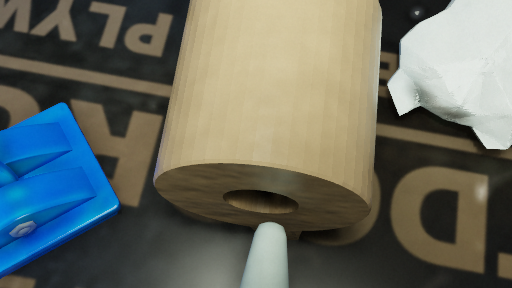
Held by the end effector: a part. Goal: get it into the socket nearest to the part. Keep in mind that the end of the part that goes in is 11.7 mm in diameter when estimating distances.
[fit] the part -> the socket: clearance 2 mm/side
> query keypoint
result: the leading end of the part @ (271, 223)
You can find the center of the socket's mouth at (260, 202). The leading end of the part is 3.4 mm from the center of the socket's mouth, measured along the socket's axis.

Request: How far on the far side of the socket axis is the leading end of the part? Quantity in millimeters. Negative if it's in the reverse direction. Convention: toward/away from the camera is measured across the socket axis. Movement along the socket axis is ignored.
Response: 3
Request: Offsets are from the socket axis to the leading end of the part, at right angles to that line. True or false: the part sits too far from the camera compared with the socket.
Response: True
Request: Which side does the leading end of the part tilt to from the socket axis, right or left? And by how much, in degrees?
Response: 1° left
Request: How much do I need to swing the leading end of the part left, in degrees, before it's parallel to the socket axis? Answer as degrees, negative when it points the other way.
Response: -1
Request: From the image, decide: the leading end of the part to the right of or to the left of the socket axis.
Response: right
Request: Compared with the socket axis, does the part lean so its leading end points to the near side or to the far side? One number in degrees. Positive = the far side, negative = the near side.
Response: 0
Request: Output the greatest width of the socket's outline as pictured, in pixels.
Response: 77
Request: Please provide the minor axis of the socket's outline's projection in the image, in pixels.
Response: 22
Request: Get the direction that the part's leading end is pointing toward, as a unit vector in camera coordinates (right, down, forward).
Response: [0.12, -0.92, 0.38]
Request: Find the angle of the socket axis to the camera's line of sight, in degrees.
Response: 74
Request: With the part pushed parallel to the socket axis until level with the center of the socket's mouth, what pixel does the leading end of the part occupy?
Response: (273, 207)
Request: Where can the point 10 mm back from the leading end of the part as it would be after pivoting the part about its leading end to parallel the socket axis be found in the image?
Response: (265, 272)
